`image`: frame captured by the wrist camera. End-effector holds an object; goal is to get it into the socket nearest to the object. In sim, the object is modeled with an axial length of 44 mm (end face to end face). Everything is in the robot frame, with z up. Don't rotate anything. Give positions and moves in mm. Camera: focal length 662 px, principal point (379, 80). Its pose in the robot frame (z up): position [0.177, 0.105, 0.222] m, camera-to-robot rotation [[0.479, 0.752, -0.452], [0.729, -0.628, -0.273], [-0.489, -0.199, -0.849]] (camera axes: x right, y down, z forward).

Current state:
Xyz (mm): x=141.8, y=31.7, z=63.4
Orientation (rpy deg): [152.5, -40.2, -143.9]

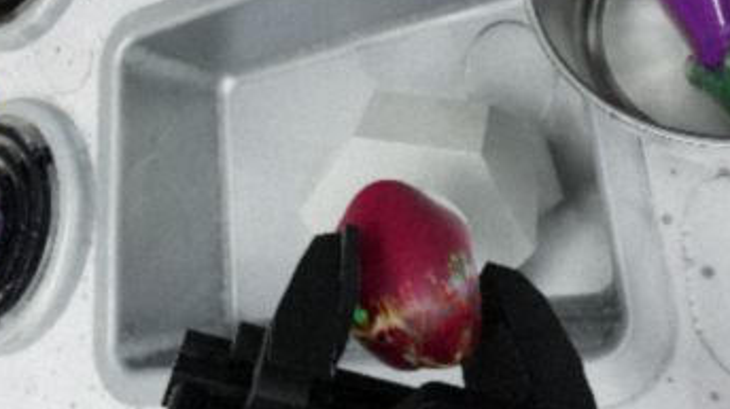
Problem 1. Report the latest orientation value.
[152.5, -40.2, -143.9]
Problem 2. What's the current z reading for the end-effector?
63.4
